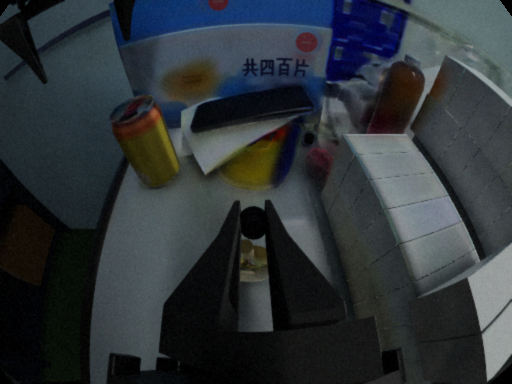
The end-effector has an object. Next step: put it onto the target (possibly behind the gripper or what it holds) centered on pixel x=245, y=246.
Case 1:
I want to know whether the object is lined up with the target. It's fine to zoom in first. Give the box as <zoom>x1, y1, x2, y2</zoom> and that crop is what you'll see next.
<zoom>210, 190, 310, 290</zoom>
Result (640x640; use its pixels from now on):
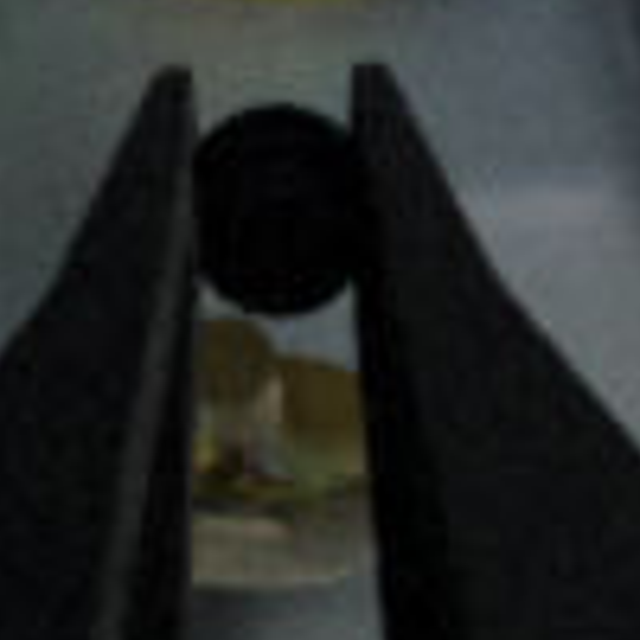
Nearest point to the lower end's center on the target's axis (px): [205, 241]
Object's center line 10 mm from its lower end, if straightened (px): [276, 207]
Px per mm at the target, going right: 8.7
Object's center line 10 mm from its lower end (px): [277, 187]
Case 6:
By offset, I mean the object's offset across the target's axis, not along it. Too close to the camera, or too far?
Too close.
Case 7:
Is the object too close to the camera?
Yes.
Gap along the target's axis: 30.3 mm
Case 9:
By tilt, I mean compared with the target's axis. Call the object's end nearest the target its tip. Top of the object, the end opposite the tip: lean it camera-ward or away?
Camera-ward
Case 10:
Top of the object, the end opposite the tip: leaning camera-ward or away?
Away
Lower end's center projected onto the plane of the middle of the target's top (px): [287, 374]
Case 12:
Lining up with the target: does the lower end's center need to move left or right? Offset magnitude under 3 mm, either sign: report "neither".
Left
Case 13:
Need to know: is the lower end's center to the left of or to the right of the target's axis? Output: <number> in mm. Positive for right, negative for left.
6.8
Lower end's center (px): [279, 257]
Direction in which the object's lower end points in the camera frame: [0.01, 0.75, 0.66]
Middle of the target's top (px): [225, 360]
